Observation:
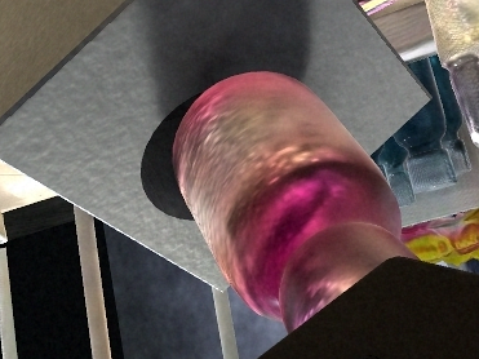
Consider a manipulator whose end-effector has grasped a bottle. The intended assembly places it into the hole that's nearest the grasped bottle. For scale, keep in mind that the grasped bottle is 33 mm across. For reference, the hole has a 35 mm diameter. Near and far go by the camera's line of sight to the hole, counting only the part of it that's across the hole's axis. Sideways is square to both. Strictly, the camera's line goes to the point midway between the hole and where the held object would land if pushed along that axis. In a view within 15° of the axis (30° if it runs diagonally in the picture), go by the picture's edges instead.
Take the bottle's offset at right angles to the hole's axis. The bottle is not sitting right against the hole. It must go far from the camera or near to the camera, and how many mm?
Far from the camera, by 2.6 mm.

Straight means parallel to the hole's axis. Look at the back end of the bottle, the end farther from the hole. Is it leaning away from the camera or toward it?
Toward it

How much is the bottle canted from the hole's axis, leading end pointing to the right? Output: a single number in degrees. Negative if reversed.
+1

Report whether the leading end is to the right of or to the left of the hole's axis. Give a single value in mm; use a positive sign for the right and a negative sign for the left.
+6.1
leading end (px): (248, 140)
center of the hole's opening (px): (222, 154)
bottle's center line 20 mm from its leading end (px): (278, 185)
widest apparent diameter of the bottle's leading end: 151 px
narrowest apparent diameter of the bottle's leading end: 129 px
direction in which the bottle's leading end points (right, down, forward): [-0.33, -0.32, 0.89]
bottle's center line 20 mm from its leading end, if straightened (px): (290, 201)
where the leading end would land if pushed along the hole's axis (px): (241, 130)
